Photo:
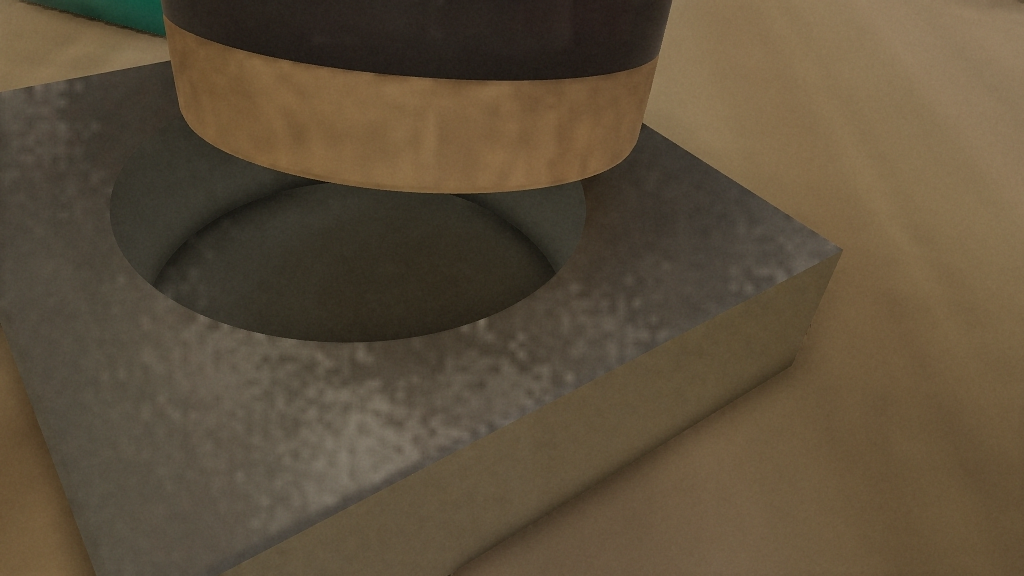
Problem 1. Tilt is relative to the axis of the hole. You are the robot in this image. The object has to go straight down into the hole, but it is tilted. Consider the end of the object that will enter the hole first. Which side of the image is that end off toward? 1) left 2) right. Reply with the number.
1
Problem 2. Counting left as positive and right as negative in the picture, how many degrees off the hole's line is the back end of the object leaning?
-2°
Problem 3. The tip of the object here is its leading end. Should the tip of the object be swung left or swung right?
It should be swung right.
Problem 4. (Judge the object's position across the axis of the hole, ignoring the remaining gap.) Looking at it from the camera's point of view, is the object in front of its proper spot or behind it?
behind
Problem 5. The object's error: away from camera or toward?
Away from the camera.
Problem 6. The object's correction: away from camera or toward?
Toward the camera.
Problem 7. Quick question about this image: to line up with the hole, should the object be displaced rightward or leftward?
It should be displaced leftward.
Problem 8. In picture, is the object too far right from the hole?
Yes
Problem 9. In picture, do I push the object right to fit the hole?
No
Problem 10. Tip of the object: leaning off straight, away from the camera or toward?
Toward
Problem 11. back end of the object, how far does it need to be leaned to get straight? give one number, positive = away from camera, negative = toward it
-12°
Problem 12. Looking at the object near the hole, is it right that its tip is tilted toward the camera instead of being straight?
Yes
